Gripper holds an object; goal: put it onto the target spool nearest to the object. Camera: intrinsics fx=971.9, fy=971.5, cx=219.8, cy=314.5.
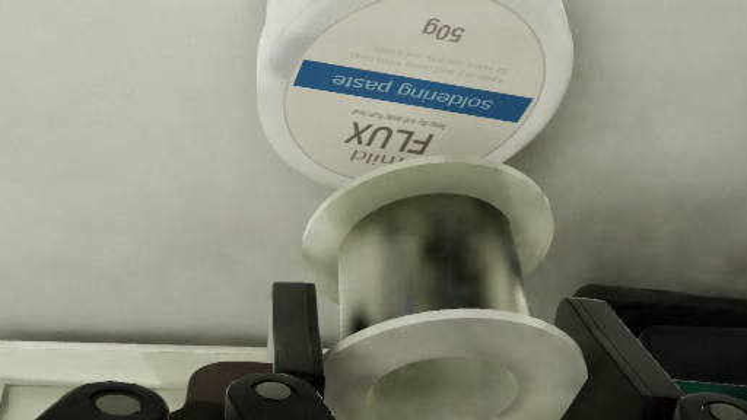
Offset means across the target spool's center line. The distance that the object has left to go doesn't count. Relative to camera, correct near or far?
Near

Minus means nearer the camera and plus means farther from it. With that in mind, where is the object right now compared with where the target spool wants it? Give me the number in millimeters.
+7.8 mm
